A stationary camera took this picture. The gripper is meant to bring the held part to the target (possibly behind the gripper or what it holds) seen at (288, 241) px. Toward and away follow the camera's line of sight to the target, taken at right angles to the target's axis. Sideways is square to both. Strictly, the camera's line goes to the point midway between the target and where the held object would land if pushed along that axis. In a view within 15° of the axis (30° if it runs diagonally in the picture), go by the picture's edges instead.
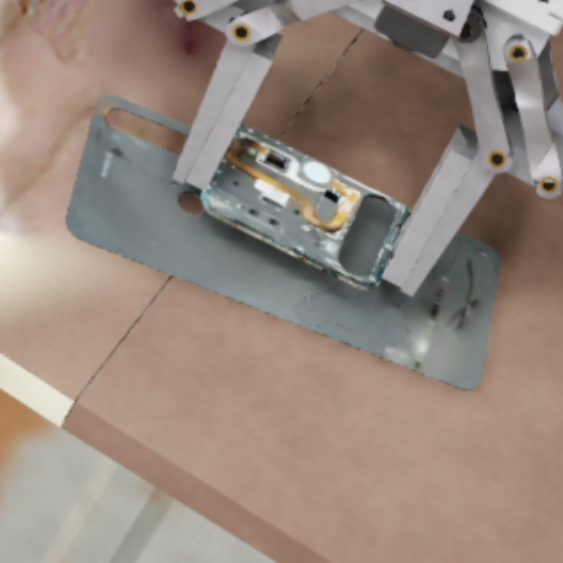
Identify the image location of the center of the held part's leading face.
[303, 208]

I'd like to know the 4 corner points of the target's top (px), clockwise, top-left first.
[99, 87], [503, 249], [480, 396], [61, 232]

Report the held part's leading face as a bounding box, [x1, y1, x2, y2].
[194, 121, 409, 297]

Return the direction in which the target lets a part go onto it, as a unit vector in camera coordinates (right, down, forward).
[-0.40, 0.61, 0.68]

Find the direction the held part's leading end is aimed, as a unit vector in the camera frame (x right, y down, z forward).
[-0.39, 0.64, 0.67]

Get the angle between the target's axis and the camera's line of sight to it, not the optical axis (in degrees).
46°

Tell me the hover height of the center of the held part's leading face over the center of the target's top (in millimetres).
12.9 mm

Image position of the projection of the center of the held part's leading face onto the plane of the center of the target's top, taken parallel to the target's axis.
[289, 231]

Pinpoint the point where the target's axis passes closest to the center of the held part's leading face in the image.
[302, 218]

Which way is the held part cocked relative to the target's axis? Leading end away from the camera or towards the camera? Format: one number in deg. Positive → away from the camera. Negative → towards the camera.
-1

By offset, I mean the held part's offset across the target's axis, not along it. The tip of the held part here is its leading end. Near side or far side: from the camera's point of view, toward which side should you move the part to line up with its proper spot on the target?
Near side

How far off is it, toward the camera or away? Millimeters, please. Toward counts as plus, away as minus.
-4.2 mm

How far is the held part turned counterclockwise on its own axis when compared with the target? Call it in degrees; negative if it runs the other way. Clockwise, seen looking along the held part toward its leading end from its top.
-8

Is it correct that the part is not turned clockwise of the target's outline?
No
